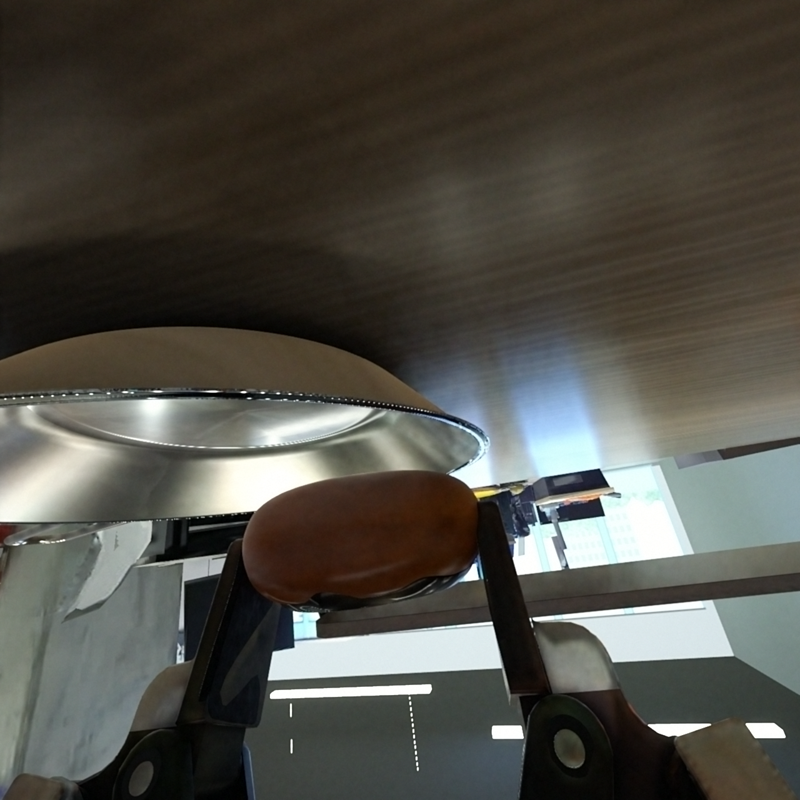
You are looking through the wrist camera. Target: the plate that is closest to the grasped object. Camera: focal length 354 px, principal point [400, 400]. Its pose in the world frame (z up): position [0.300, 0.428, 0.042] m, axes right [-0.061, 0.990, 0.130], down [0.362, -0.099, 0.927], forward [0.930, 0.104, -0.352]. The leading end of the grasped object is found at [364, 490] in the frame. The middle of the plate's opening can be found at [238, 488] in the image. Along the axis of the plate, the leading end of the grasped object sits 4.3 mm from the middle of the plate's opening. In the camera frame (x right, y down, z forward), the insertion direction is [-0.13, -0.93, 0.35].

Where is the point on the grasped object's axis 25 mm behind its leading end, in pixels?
[374, 586]
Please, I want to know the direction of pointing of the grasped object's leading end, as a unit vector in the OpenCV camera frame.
[-0.14, -0.91, 0.39]
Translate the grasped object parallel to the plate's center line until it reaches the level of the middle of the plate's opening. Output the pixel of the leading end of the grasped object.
[363, 475]
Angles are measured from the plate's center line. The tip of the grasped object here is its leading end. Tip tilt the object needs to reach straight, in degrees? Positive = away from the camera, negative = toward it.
-2°
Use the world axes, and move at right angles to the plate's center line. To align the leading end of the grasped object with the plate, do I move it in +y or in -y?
-y
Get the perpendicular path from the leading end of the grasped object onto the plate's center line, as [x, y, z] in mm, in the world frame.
[-3.5, -34.2, 0.0]
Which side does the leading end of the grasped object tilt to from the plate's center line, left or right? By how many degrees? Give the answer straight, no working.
0°
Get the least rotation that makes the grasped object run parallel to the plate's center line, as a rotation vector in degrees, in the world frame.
[0, 2, 0]
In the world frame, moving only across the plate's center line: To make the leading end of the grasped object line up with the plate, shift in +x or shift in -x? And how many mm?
-x, 3.5 mm
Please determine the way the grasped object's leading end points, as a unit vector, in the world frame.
[0.04, -0.01, -1.00]
